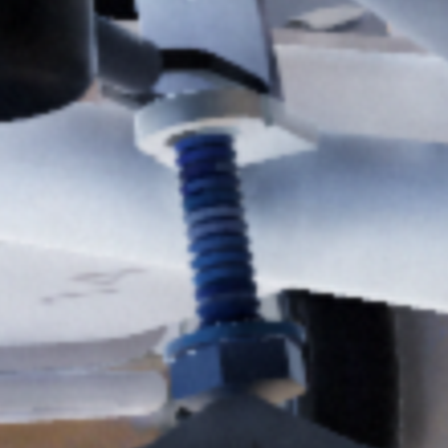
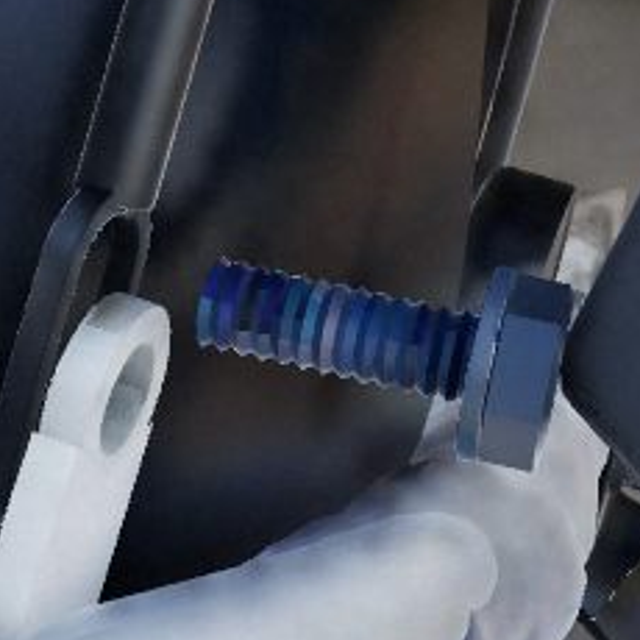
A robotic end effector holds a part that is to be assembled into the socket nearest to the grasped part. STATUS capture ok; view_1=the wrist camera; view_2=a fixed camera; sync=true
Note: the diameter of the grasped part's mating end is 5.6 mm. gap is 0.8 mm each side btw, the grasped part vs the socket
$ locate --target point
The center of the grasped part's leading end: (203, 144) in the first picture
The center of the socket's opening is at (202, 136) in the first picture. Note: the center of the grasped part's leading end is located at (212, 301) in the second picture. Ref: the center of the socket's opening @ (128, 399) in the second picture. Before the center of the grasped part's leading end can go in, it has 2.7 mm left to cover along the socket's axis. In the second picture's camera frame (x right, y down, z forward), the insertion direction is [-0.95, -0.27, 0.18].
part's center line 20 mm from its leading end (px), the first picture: (238, 375)
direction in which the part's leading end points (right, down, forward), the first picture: [-0.14, -0.85, 0.51]
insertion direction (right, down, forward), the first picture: [-0.14, -0.89, 0.44]
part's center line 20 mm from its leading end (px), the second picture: (525, 371)
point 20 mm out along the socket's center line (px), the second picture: (438, 500)
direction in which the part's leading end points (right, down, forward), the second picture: [-0.97, -0.20, 0.16]
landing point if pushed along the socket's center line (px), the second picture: (173, 289)
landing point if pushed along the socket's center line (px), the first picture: (199, 115)
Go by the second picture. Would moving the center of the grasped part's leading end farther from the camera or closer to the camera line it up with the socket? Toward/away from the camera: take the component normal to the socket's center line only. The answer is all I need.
closer
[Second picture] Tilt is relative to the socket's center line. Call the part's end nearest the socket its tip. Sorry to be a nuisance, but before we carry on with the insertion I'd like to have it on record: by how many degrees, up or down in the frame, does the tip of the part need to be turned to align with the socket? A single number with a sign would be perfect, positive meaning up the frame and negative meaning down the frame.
+4°
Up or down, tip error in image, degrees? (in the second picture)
Down 4°
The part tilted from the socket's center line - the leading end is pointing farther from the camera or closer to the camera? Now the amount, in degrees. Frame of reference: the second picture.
closer, 1 degree
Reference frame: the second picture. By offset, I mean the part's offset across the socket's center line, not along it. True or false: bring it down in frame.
True
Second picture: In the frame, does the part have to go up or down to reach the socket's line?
It has to go down in the frame.
